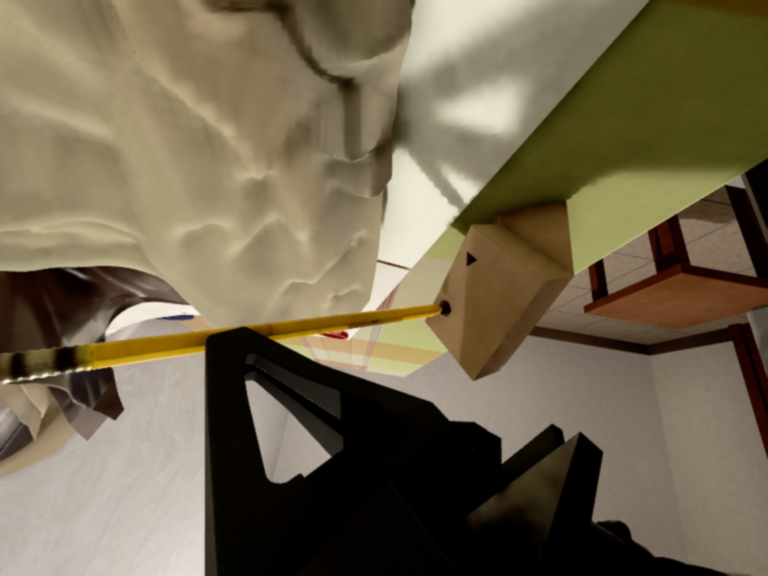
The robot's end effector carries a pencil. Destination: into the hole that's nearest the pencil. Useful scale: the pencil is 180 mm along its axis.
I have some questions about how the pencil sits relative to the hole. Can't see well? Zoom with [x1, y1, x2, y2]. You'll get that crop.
[390, 250, 490, 350]
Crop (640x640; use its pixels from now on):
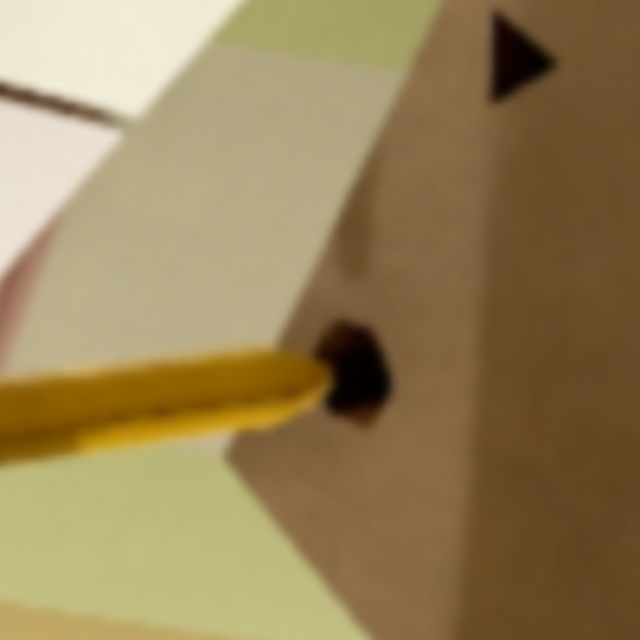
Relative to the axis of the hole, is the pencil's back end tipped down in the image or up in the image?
up
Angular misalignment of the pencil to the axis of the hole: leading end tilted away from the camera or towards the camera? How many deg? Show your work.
If it were straight, the pencil would be seen about 48° from end-on
It's seen about 40° from end-on
Its back end leans 48 - 40 = 8° towards the camera, so its leading end points away from the camera
Answer: 8 degrees away
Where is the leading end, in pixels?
(323, 376)
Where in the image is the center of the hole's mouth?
(351, 372)
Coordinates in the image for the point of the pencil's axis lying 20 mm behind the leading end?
(186, 395)
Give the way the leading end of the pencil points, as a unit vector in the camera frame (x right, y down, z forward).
[0.76, -0.04, 0.65]
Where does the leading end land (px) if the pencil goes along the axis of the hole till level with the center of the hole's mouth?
(337, 373)
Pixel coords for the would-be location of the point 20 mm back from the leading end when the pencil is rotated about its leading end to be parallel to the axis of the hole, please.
(166, 406)
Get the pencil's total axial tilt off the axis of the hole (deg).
9
